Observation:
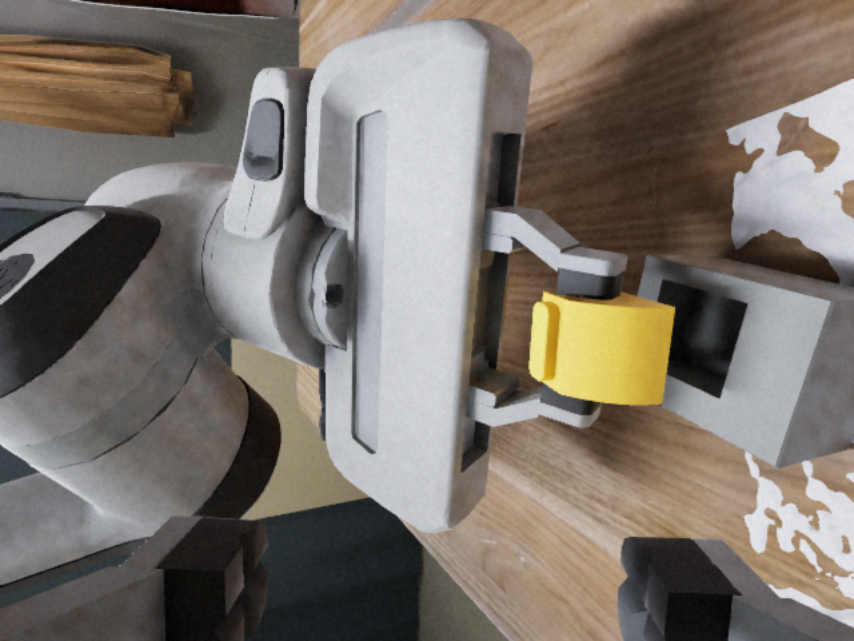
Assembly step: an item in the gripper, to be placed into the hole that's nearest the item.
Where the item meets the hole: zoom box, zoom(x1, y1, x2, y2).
zoom(504, 170, 854, 520)
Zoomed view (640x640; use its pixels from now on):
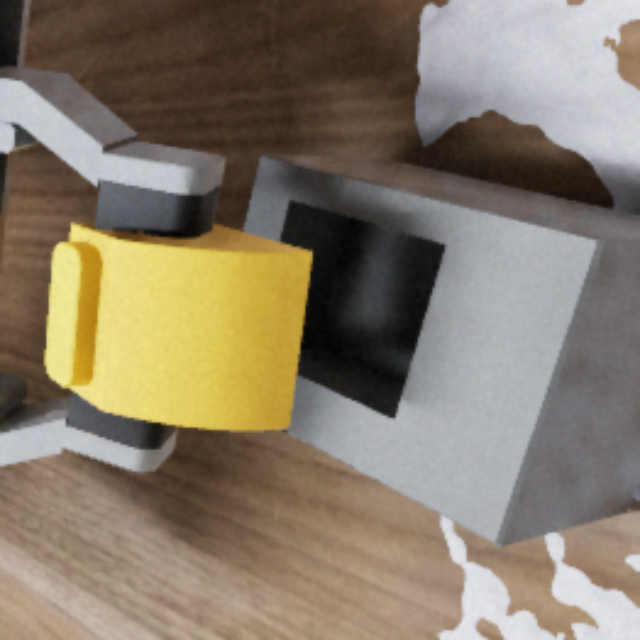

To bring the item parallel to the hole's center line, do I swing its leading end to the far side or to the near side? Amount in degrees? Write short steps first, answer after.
If it were straight, the item would be seen about 41° from end-on
It's seen about 53° from end-on
Its back end leans 53 - 41 = 12° to the far side, so its leading end points to the near side
Answer: far side, 12°

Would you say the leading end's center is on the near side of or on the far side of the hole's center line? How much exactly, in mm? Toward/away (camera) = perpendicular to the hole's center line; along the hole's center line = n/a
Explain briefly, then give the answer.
Leading end at (243, 318), hole at (339, 304)
Gap along the axis ≈ 20.3 mm
Pushed straight in, it lands at (316, 312)
Its miss has a component of 24.1 px to the far side
Scale that way ≈ 4.57 px/mm
Offset = 24.1 / 4.57 = 5.3 mm
Answer: far side, 5.3 mm

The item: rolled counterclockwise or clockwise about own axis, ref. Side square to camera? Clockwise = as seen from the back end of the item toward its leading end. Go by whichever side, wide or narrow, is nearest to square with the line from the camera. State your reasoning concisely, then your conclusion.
Across its leading end, its midline runs from (234, 398) to (253, 234)
Square to the camera, that would run from (250, 403) to (237, 233)
So it's rolled about 17° clockwise
Answer: clockwise

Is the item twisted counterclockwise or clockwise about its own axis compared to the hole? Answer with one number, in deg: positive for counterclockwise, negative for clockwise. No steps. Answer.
5

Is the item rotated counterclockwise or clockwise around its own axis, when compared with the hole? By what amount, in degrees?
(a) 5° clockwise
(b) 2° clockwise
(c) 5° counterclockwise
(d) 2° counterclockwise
c
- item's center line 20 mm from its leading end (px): (149, 323)
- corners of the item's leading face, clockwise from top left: (202, 220), (314, 251), (290, 428), (185, 372)
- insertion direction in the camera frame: [0.89, -0.03, 0.46]
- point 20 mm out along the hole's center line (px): (267, 309)
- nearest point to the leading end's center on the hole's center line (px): (266, 309)
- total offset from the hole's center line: 5.4 mm
